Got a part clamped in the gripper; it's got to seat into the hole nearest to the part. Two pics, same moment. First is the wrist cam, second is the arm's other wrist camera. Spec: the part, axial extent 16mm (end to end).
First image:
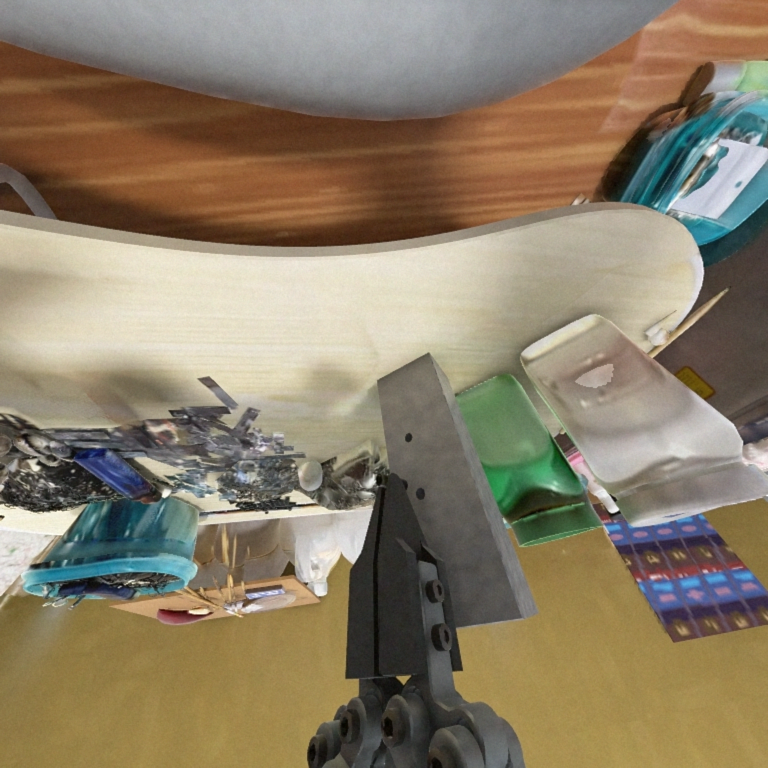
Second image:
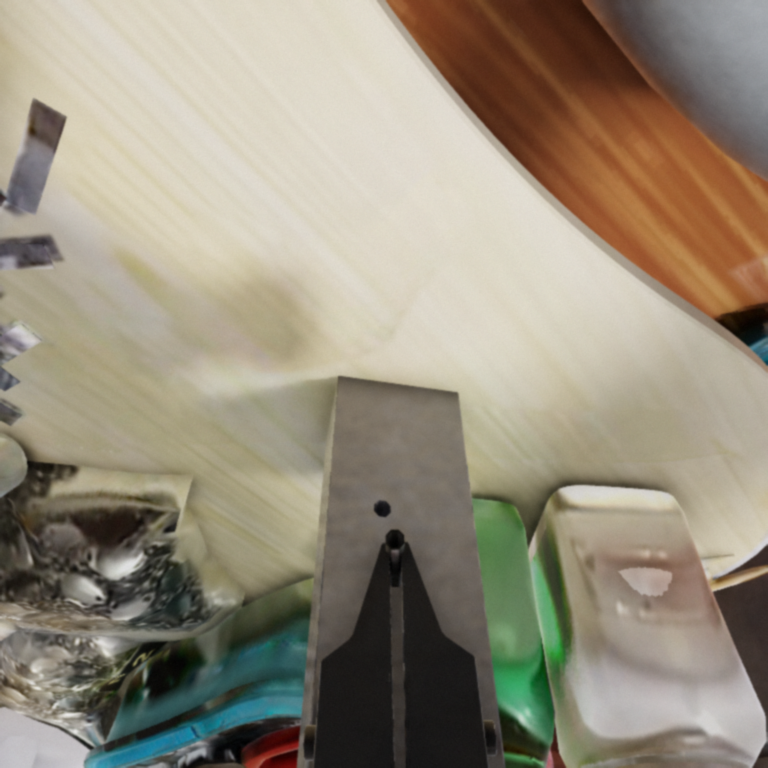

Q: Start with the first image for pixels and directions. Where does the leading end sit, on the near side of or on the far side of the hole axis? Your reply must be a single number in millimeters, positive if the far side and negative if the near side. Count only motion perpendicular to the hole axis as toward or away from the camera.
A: -0.1

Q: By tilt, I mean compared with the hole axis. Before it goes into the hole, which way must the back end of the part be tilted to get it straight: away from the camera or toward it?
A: The back end must be tilted 7.3° toward the camera.

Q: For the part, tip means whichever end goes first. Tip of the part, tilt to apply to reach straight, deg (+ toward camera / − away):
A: -7.3°

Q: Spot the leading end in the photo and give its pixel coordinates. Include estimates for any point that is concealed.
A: (404, 485)

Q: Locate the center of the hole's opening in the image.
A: (420, 493)

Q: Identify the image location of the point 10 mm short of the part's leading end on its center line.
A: (389, 481)

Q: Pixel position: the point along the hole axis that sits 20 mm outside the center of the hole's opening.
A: (400, 483)

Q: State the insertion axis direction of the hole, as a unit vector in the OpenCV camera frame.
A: [0.54, 0.51, 0.67]

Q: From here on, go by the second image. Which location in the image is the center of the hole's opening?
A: (382, 611)

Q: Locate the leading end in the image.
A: (395, 577)

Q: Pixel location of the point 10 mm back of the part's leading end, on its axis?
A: (395, 554)

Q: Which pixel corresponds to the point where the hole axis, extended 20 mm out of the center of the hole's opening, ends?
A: (397, 569)

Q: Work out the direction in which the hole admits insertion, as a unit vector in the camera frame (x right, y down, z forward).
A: [-0.18, 0.73, 0.66]

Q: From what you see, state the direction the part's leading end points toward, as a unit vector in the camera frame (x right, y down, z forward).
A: [0.02, 0.71, 0.70]

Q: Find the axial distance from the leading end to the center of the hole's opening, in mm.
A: 16.6

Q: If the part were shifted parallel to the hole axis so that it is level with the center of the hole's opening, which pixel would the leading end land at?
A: (382, 612)

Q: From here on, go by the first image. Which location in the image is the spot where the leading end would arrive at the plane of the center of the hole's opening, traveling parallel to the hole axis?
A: (420, 493)
